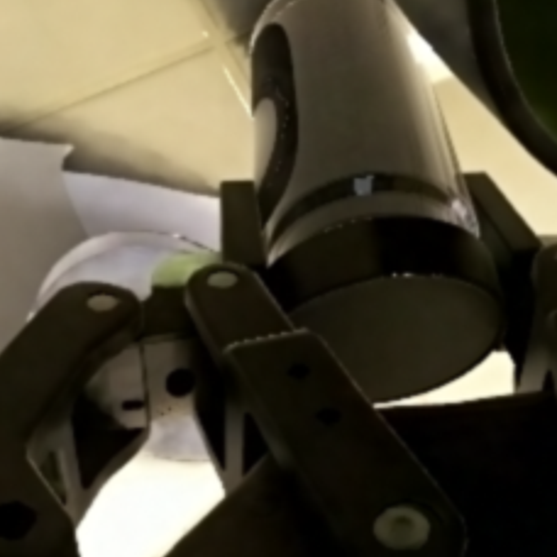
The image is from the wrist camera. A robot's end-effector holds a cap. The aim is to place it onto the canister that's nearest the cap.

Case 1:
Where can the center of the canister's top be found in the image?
(371, 266)

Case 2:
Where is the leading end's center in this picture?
(374, 294)

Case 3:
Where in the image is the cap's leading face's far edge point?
(383, 353)

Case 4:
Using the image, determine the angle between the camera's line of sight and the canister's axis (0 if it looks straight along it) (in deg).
49

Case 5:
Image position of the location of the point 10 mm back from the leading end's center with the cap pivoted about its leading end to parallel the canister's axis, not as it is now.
(381, 337)

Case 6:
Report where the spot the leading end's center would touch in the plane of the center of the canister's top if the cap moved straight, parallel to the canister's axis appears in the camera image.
(370, 266)

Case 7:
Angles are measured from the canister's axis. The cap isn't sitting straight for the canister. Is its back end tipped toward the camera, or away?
Away

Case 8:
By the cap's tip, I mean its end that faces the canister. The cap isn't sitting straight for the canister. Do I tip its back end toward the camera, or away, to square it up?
Toward

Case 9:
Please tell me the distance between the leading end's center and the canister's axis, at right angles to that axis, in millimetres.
0
